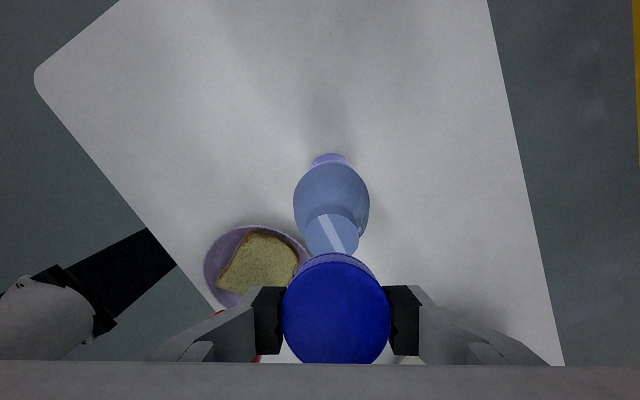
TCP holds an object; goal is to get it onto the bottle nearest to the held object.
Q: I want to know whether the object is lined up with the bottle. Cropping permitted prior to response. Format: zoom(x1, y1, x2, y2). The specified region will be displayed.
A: zoom(220, 160, 430, 370)
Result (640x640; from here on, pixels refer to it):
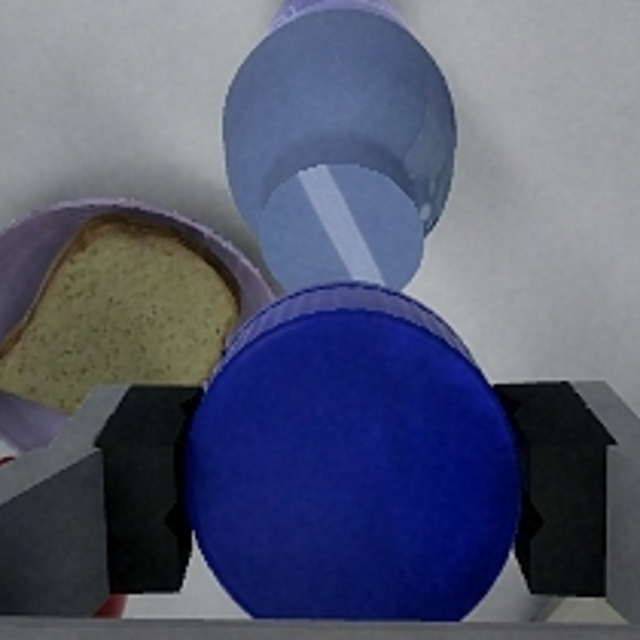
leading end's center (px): x=347, y=421
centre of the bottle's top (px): x=342, y=239
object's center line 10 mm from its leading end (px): x=348, y=452
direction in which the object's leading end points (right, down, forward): [0.05, 0.08, 1.00]
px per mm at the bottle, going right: 4.8
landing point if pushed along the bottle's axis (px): x=341, y=264
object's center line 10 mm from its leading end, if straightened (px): x=349, y=480
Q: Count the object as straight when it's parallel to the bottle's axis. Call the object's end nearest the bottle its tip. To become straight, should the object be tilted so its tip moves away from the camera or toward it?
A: It should be tilted so its tip moves toward the camera.
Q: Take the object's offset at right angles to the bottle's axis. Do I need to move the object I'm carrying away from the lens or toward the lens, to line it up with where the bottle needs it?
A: I need to move it toward the lens.
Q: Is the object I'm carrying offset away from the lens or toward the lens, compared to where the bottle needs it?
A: It's offset away from the lens.
